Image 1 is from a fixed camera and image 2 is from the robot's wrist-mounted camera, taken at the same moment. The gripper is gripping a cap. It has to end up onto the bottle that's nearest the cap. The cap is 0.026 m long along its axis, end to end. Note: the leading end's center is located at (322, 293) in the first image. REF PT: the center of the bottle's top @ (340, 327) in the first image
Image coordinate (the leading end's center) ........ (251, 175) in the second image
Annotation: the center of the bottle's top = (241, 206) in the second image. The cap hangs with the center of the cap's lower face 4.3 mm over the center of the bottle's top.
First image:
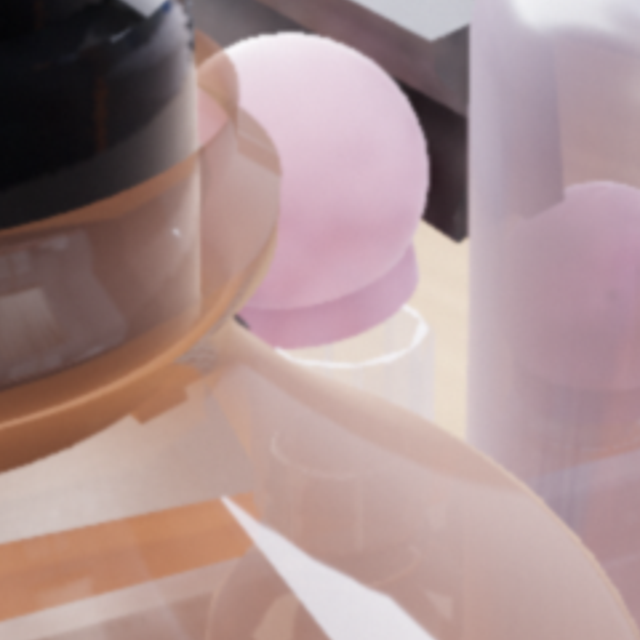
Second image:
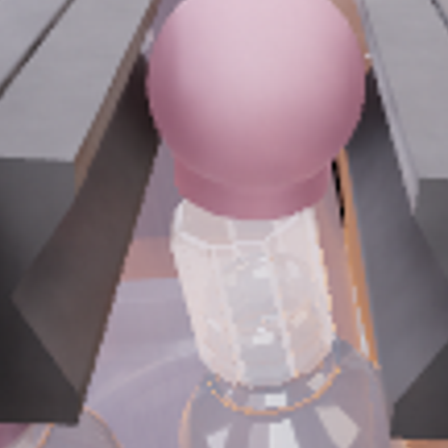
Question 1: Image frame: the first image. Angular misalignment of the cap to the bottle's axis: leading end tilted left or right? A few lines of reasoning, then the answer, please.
Leading end at (322, 293)
20 mm back along its center line: (271, 105)
If it were straight, that would be at (317, 92)
The difference has a component of 46.1 px left
At about 11.15 px/mm, that's 46.1 / 11.15 = 4.1 mm
Its back end leans asin(4.1 / 20) = 12° that way, so its leading end points right
So: Right
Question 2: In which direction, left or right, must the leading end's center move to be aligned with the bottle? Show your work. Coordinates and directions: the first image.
Leading end at (322, 293), bottle at (340, 327)
Gap along the axis ≈ 4.3 mm
Pushed straight on, it lands at (322, 333)
Its miss has a component of 18.1 px left
Scale that way ≈ 10.17 px/mm
Offset = 18.1 / 10.17 = 1.8 mm
So: Right
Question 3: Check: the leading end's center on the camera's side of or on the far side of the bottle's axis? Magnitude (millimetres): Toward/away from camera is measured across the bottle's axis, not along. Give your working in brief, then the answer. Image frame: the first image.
The first image: leading end at (322, 293), bottle at (340, 327)
The second image: leading end at (251, 175), bottle at (241, 206)
Let g be the gap along the axis, d the offset away from the first image's camera, and s the offset to the right in the first image
s ≈ -1.8 mm
In the first image it looks 3.3 mm out along the axis: 0.9 g + 0.45 d = 3.3
In the second image it looks 3.4 mm out along the axis: 0.84 g - 0.41 d + 0.35 s = 3.4
Solving: g = 4.2 mm, d = -1.1 mm
So: 1.1 mm to the camera's side
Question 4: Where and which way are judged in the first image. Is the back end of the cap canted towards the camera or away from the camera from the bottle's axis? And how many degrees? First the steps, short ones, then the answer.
If it were straight, the cap would be seen about 65° from end-on
It's seen about 60° from end-on
Its back end leans 65 - 60 = 5° towards the camera, so its leading end points away from the camera
So: 5° towards
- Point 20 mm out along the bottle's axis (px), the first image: (337, 133)
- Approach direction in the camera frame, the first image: [0.01, 0.89, 0.46]
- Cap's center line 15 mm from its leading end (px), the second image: (257, 66)
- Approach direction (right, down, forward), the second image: [0.16, 0.91, 0.38]
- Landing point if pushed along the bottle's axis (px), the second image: (257, 203)
